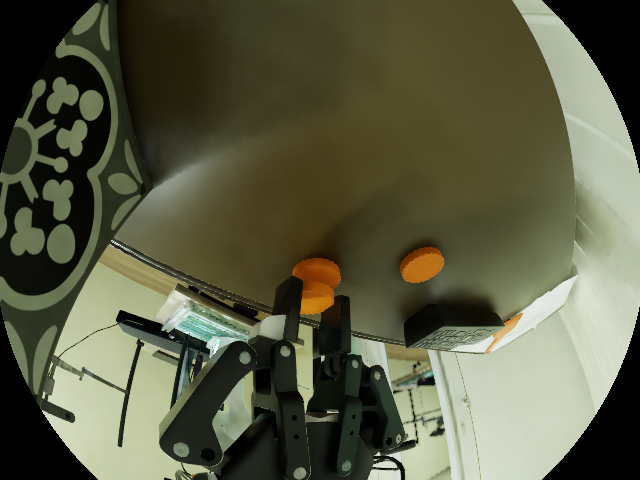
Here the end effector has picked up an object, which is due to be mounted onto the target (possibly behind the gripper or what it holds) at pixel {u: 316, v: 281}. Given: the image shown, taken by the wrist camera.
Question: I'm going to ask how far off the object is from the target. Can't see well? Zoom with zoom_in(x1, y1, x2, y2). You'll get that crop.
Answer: zoom_in(250, 210, 370, 330)
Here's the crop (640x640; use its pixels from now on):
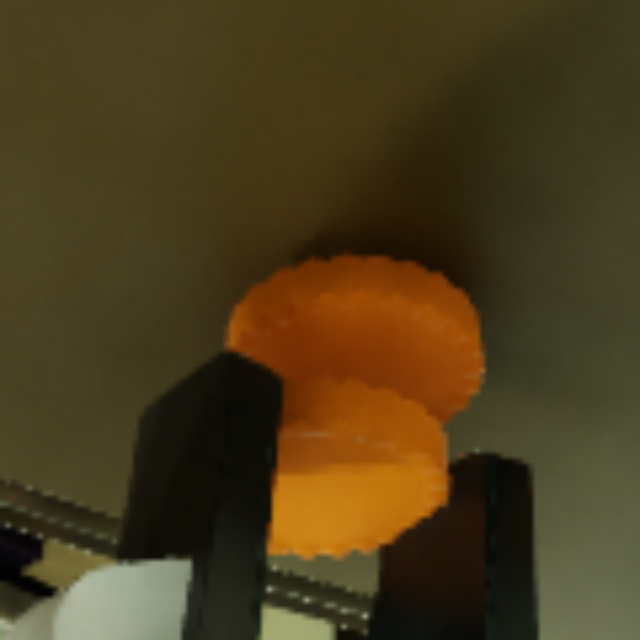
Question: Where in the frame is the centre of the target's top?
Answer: (355, 379)
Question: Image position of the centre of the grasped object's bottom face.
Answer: (312, 450)
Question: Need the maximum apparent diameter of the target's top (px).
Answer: 258 px
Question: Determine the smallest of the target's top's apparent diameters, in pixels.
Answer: 152 px
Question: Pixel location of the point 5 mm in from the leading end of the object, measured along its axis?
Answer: (312, 485)
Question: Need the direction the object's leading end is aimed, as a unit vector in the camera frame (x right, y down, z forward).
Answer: [-0.03, -0.70, 0.71]
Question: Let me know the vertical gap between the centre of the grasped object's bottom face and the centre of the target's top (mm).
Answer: 9 mm
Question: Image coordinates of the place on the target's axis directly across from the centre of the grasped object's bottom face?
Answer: (357, 441)
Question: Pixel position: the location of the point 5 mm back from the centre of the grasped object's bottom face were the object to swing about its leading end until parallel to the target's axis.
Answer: (313, 485)
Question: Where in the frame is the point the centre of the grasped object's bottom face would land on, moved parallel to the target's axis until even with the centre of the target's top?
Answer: (312, 387)
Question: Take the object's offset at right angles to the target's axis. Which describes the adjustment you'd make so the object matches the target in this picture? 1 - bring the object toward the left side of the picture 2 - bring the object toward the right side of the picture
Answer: 2
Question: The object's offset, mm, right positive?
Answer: -5 mm
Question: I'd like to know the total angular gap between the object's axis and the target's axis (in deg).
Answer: 1°
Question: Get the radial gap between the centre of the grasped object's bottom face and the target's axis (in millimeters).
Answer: 6 mm
